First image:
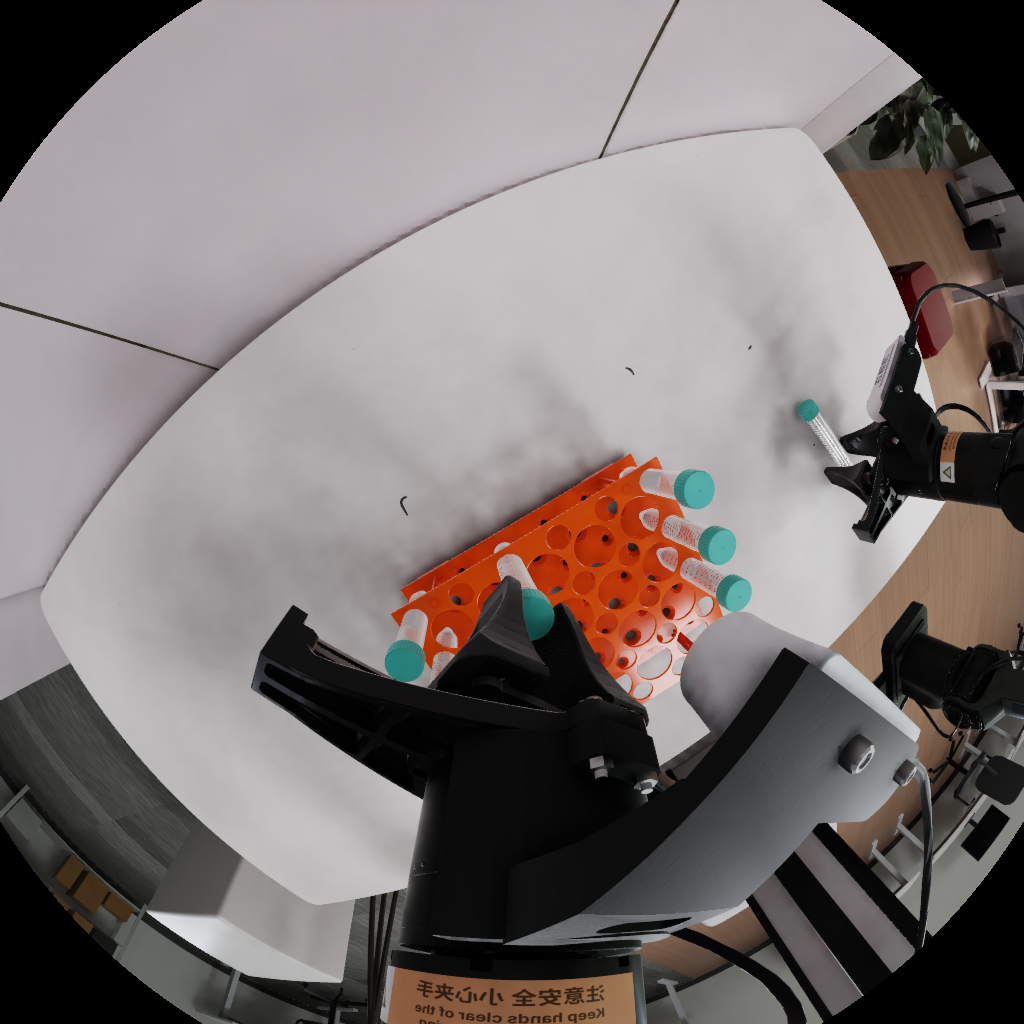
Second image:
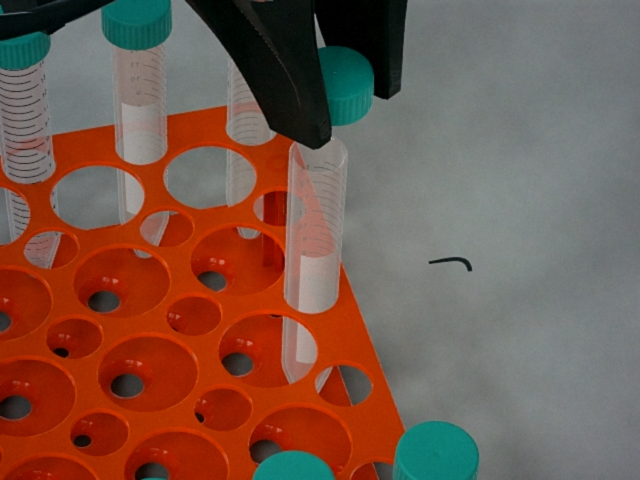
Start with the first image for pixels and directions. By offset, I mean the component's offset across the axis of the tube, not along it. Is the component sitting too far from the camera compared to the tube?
No
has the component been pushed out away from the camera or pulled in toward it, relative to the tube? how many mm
pulled in toward the camera, 3.6 mm
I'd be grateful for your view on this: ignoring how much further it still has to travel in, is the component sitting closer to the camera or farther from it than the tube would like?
closer
